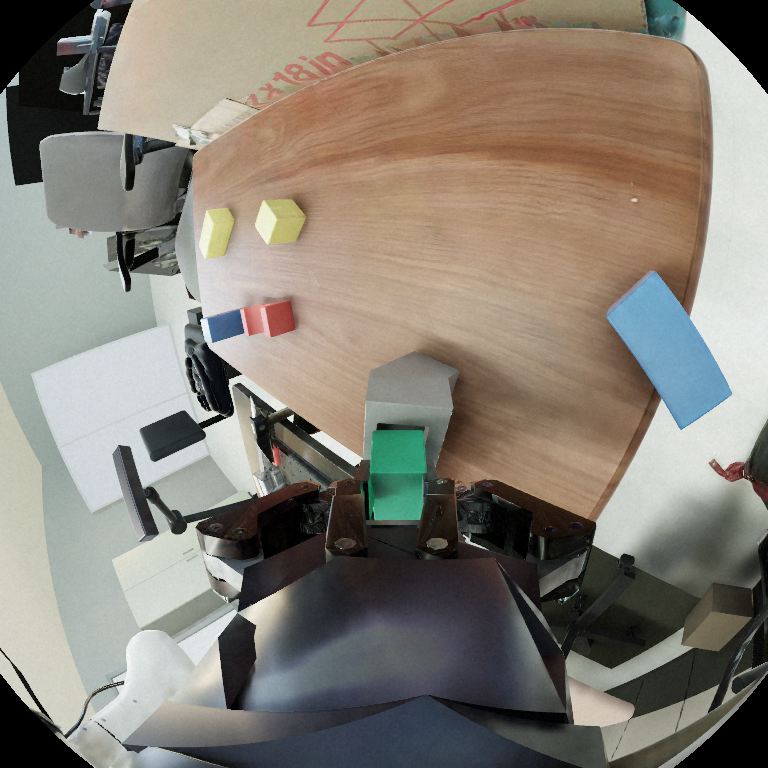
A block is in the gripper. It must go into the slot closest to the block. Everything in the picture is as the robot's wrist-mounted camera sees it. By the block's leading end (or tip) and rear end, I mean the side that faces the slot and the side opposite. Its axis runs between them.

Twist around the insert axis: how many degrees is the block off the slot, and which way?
6°, counterclockwise

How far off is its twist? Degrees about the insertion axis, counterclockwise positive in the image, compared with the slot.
+6

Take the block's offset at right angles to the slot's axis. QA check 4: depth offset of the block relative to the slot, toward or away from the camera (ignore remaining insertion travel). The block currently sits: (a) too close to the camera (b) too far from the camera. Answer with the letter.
a

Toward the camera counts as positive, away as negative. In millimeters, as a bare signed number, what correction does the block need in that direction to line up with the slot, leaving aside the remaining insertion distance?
-1.8

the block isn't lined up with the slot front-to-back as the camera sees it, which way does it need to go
back, away from the camera
